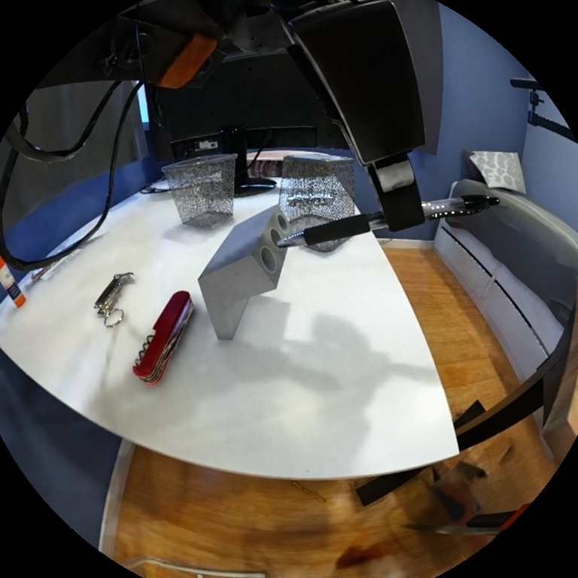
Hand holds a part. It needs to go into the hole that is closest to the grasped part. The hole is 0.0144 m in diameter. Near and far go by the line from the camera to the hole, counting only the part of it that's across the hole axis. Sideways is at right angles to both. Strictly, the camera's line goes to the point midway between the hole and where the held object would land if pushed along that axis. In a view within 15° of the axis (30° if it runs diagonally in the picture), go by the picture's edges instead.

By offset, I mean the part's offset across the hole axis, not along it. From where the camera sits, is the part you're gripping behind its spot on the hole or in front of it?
In front
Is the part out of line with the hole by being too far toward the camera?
Yes
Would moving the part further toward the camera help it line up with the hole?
No
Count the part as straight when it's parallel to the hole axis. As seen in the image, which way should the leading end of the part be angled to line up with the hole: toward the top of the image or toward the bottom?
bottom
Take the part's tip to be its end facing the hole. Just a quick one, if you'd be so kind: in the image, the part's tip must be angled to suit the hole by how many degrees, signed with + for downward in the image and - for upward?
+6°
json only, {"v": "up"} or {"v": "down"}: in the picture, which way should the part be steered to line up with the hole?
{"v": "up"}
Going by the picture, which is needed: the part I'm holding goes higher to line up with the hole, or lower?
higher
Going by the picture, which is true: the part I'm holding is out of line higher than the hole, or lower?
lower
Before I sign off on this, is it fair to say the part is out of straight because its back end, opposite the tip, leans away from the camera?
Yes
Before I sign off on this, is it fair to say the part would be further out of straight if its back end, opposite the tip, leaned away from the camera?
Yes
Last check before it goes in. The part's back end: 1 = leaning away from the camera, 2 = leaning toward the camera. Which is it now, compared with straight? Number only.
1
